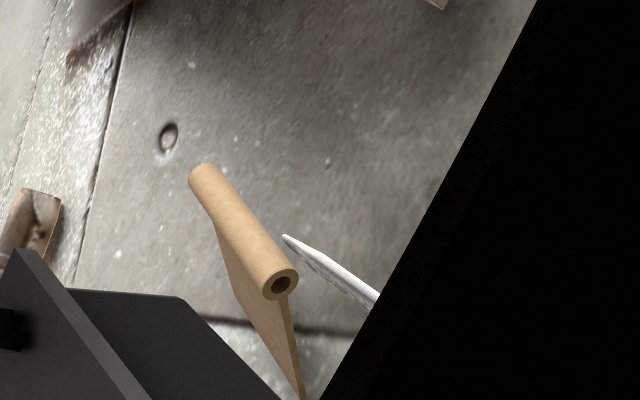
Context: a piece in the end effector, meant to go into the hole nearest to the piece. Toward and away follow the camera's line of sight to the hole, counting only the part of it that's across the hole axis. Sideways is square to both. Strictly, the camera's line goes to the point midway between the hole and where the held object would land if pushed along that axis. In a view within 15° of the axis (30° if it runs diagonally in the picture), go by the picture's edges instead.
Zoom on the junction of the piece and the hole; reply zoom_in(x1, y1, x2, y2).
zoom_in(170, 140, 390, 360)
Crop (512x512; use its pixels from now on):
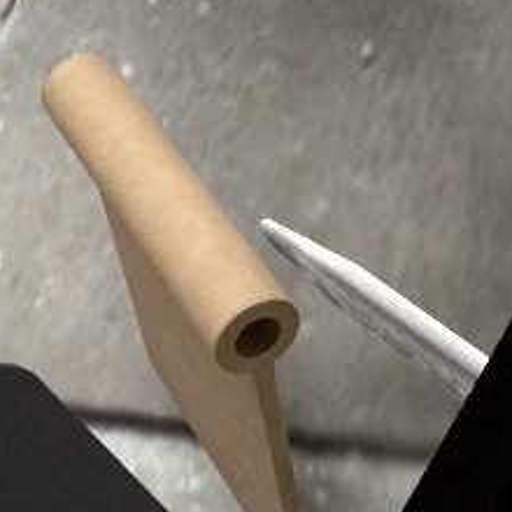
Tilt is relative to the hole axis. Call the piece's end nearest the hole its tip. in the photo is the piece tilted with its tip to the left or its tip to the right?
left
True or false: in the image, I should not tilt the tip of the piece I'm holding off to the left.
True
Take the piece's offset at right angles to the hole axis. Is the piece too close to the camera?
Yes.
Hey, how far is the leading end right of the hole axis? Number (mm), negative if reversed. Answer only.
8.4
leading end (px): [264, 226]
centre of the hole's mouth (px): [258, 337]
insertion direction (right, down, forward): [-0.50, -0.55, 0.67]
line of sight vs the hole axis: 51.7°
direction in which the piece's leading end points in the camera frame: [-0.69, -0.44, 0.58]
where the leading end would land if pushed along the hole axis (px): [258, 218]
